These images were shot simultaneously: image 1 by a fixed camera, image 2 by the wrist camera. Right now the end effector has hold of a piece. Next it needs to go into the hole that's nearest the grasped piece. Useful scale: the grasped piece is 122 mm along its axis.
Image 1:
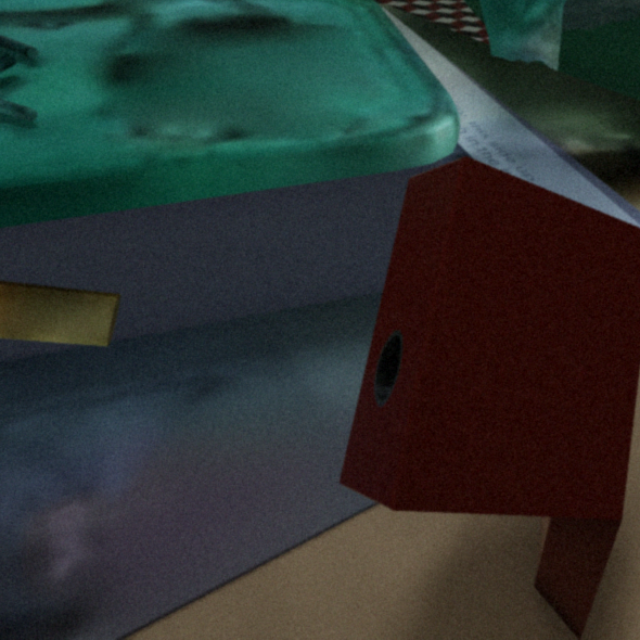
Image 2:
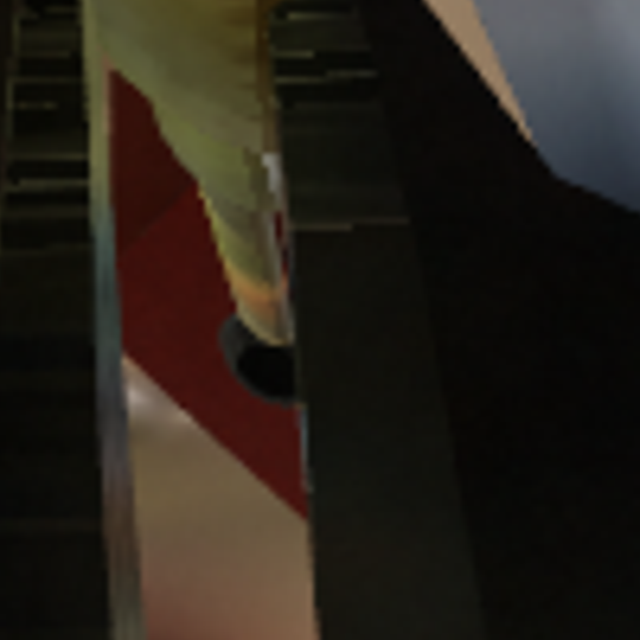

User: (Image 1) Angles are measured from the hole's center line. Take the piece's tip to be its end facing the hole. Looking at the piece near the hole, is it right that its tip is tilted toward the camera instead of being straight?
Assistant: Yes
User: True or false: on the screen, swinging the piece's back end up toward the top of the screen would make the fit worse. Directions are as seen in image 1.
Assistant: False
